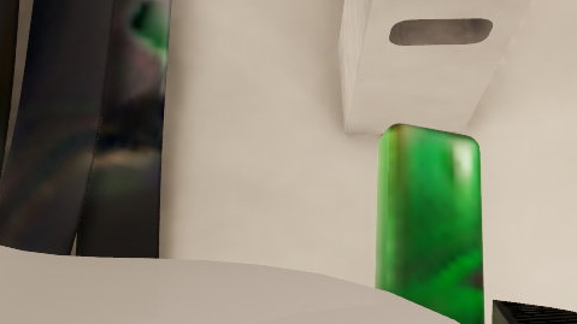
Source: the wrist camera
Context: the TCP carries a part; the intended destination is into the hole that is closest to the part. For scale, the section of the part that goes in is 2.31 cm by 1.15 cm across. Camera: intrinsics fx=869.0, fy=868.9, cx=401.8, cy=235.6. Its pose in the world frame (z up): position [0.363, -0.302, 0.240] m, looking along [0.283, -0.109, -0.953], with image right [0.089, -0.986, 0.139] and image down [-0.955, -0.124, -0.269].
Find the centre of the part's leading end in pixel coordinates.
(429, 134)
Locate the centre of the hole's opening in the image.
(440, 32)
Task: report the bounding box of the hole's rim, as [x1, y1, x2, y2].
[389, 18, 492, 45]
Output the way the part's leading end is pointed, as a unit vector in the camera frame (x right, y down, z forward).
[0.03, -0.92, 0.38]
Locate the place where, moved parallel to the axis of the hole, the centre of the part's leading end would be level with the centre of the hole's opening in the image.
(419, 41)
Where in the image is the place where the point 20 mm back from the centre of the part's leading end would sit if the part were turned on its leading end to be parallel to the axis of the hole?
(438, 218)
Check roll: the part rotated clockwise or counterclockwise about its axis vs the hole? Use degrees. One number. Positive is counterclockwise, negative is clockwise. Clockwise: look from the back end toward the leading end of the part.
-11
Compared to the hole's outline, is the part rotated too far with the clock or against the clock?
with
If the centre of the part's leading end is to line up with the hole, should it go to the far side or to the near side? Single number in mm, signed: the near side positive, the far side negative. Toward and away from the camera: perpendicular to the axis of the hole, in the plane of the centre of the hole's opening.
3
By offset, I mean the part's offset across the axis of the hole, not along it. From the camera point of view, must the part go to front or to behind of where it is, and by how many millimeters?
To front, 3 mm
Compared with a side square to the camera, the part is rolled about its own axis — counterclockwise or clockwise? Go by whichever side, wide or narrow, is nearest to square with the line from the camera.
clockwise
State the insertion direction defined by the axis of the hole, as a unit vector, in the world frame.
[0.98, 0.18, 0.00]
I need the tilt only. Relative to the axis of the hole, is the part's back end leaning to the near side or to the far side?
near side
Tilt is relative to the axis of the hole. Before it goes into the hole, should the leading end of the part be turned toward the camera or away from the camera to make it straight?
toward
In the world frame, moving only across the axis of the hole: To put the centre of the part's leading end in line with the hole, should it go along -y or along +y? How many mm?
4 mm -y
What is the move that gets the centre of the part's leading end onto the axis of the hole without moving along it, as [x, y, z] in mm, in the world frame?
[0.8, -4.4, 4.1]
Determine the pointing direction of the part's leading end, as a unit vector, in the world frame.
[0.99, 0.05, -0.11]
